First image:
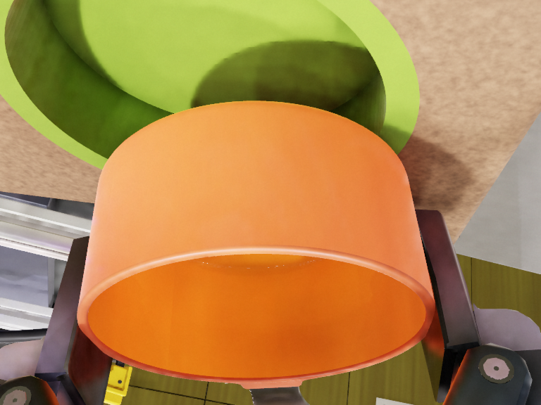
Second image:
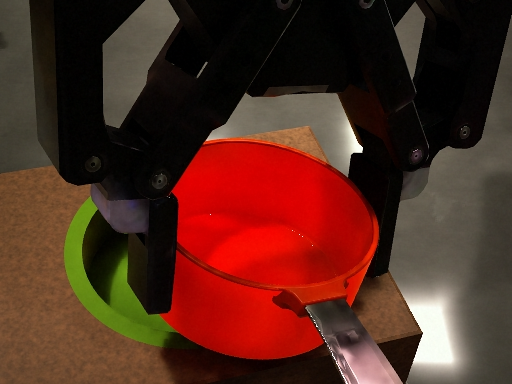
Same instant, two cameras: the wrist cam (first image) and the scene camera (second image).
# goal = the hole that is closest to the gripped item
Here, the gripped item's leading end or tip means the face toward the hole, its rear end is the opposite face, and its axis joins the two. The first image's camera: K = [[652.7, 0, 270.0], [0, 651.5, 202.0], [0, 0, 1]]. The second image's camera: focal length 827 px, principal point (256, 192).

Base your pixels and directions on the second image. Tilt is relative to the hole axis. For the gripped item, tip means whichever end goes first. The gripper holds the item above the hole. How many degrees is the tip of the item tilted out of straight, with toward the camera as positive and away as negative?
+7°
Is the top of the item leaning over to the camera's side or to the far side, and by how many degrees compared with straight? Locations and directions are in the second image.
To the far side, 7 degrees.
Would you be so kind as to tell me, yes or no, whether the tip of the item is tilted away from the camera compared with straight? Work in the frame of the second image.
No
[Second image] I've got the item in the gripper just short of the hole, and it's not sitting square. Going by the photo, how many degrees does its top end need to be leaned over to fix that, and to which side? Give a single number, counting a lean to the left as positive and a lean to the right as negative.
7°
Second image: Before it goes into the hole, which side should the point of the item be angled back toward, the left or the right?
It should be angled back toward the right.
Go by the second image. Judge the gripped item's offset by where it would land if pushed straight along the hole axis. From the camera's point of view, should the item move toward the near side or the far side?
Toward the far side.
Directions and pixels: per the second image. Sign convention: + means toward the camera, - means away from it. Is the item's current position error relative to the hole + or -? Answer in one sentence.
The error is +.
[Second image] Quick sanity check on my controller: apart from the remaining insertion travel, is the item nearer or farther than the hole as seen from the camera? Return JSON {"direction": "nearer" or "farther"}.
{"direction": "nearer"}
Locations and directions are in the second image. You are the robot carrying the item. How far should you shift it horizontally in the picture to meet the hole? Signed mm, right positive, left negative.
-20.1 mm
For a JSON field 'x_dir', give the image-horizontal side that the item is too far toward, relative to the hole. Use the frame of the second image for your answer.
right
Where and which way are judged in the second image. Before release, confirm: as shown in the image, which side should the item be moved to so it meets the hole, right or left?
Left
